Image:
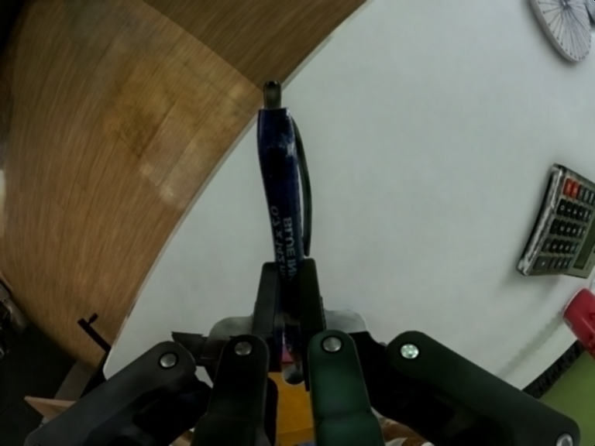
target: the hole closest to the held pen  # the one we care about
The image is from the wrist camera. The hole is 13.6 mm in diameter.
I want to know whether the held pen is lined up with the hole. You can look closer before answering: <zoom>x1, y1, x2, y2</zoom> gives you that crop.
<zoom>250, 300, 350, 400</zoom>
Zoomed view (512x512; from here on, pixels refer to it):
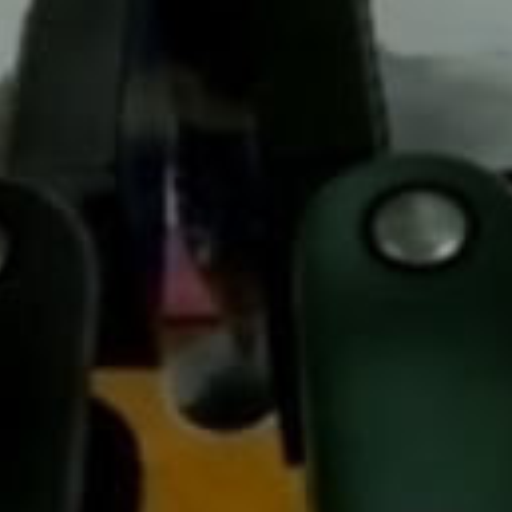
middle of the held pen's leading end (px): (251, 351)
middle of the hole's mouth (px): (226, 384)
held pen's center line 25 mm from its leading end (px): (240, 240)
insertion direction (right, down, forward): [0.06, 0.90, 0.42]
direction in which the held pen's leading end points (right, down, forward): [0.05, 0.87, 0.49]
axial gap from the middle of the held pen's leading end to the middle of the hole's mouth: 5 mm
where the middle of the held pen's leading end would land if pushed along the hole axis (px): (253, 371)
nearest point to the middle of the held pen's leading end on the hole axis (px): (224, 364)
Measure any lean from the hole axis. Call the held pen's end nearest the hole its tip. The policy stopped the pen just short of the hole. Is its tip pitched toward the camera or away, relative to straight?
Its tip is pitched away from the camera.
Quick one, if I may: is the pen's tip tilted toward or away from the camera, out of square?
Away
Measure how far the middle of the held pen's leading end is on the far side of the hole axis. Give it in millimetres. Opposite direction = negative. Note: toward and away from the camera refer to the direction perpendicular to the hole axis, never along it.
1
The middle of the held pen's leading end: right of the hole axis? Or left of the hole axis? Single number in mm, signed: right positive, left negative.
3
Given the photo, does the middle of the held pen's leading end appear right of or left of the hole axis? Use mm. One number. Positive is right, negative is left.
3
